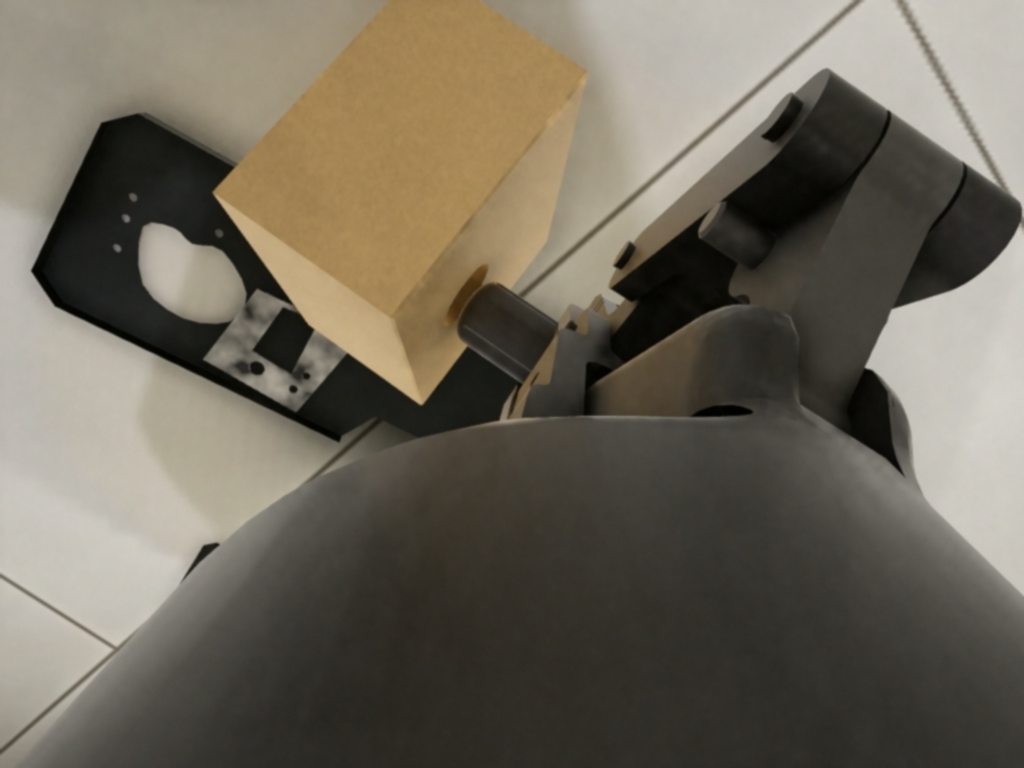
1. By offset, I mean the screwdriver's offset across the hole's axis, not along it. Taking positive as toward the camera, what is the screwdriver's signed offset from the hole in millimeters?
-5 mm
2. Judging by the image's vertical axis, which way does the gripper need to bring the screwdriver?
Up
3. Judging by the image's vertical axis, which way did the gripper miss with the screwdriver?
Down
